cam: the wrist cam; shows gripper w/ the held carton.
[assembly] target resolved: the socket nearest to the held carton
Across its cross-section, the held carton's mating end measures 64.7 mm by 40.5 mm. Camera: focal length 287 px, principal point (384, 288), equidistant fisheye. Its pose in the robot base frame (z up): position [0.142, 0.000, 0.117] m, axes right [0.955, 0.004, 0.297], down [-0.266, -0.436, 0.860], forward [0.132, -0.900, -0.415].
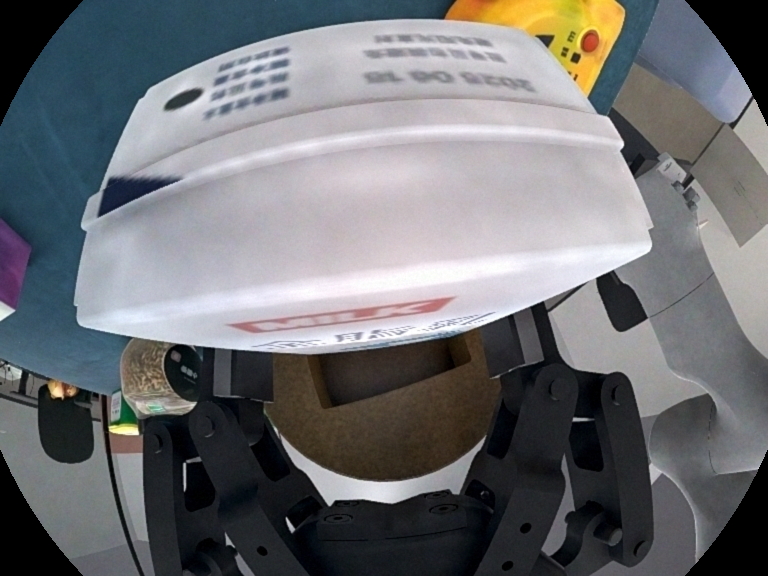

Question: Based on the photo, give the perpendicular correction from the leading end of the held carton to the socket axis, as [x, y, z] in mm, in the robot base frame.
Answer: [-0.6, 0.0, 16.0]
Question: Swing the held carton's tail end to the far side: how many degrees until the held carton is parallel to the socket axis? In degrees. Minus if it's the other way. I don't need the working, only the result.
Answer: 12
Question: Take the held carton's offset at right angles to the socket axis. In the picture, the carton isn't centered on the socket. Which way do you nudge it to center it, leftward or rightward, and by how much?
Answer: Rightward, 3.2 mm
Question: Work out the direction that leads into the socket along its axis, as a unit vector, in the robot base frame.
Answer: [0.01, -1.00, 0.00]
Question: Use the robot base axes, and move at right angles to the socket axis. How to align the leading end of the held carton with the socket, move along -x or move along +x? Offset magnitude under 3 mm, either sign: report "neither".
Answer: neither
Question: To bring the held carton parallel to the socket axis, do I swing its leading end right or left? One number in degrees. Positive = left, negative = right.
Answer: 2
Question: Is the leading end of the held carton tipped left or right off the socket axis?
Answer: right
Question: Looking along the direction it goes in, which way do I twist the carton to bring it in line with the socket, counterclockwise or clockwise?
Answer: Twist it 11° counterclockwise.
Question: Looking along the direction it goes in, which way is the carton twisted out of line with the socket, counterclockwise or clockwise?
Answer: It's twisted 11° clockwise out of line.
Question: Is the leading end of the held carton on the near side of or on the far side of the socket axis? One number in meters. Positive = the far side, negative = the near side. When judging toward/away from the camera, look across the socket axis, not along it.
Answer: 0.0157
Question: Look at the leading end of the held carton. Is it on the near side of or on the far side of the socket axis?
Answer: far side
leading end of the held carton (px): (374, 302)
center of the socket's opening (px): (383, 339)
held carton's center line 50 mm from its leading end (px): (364, 268)
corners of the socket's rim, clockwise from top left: (297, 314), (437, 274), (474, 362), (320, 411)
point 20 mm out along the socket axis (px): (383, 325)
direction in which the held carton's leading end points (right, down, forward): [0.02, 0.23, 0.97]
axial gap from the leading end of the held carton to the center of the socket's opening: 0.0053 m
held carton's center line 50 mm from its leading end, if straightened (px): (368, 235)
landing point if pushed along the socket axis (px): (374, 307)
